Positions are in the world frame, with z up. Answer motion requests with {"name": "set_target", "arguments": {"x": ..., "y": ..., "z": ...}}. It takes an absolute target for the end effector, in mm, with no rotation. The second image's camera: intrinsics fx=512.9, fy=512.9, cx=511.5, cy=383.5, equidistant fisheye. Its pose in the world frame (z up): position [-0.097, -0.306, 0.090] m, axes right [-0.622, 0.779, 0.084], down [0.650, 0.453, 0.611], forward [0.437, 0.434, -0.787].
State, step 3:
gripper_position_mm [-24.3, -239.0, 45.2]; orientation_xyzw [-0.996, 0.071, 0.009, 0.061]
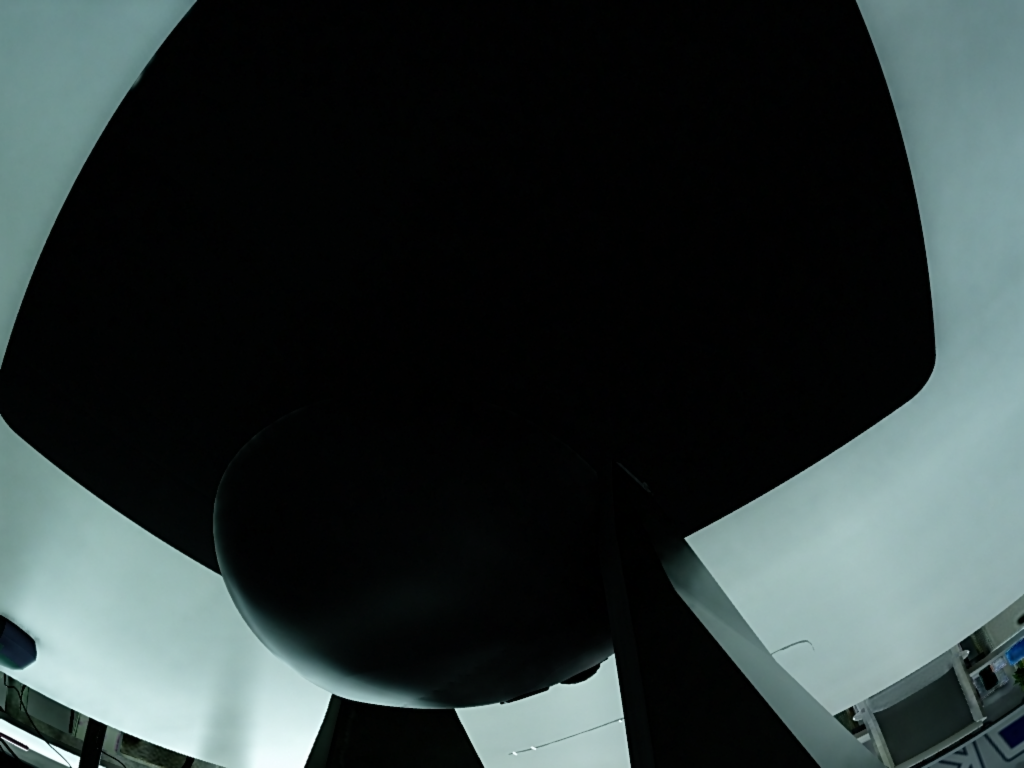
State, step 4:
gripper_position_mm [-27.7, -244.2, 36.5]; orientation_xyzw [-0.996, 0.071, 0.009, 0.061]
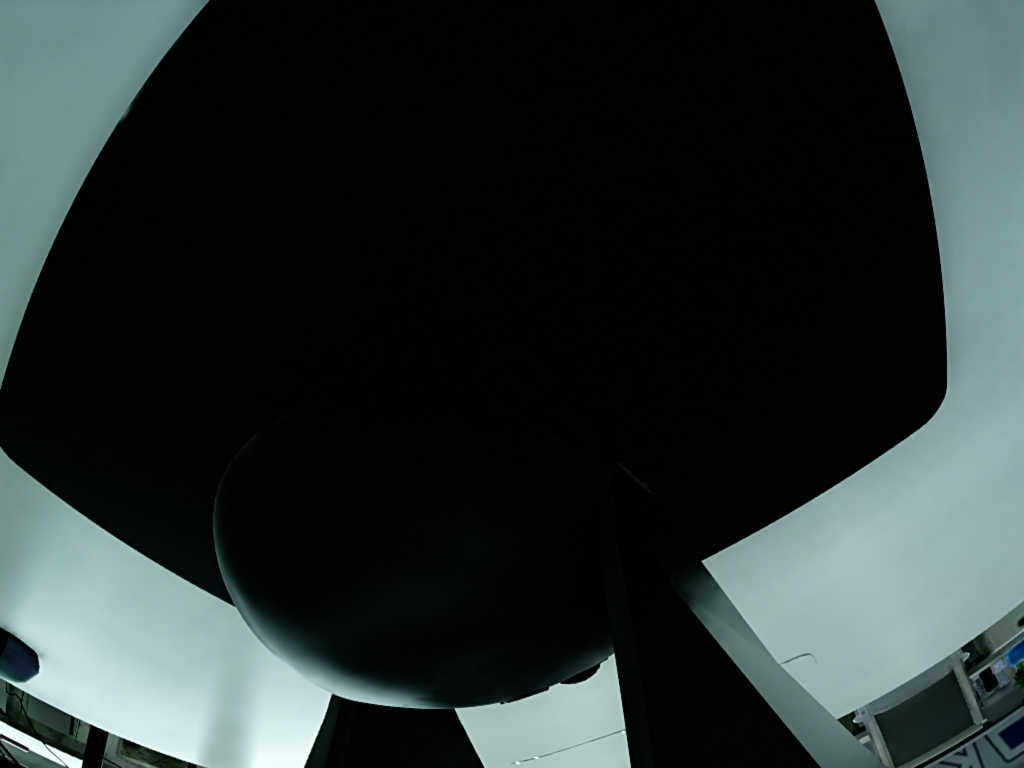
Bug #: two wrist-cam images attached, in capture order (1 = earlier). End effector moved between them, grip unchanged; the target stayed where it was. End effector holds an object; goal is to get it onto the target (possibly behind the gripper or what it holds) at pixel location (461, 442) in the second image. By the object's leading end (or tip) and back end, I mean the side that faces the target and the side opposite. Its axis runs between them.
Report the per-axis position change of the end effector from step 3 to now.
[-3.4, -5.2, -8.7]
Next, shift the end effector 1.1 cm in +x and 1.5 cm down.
{"name": "set_target", "arguments": {"x": -16.7, "y": -244.2, "z": 21.5}}
